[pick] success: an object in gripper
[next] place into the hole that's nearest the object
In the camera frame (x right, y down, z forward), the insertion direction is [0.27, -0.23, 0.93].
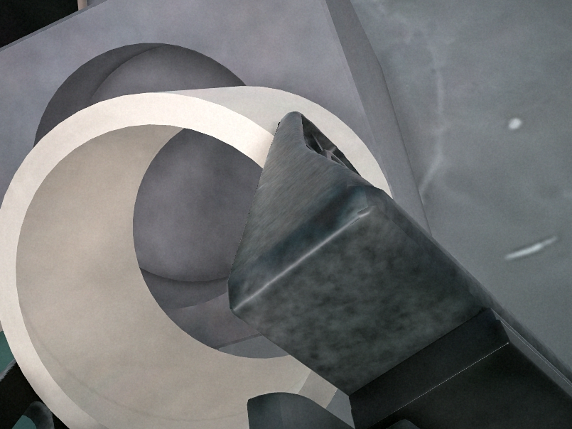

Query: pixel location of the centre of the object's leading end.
(247, 238)
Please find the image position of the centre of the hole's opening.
(153, 181)
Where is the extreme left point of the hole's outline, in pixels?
(31, 175)
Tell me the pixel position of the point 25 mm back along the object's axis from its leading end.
(215, 258)
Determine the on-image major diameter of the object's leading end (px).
298
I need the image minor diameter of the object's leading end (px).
278
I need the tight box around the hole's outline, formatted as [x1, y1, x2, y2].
[32, 42, 285, 309]
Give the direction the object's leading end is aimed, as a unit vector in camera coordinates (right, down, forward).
[0.35, -0.22, 0.91]
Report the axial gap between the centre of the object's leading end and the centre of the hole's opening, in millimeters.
29
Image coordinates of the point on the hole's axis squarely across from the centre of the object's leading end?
(118, 196)
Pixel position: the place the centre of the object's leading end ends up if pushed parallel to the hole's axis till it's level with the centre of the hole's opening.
(268, 217)
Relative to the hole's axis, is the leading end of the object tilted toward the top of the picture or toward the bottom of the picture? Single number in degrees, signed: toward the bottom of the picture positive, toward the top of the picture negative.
1
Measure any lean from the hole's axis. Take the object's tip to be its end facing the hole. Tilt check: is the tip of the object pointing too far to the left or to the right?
right
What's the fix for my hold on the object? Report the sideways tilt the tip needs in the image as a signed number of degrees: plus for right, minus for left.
-5°
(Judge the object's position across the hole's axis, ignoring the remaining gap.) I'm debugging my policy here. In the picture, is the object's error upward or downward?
Downward
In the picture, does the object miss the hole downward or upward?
It misses downward in the picture.
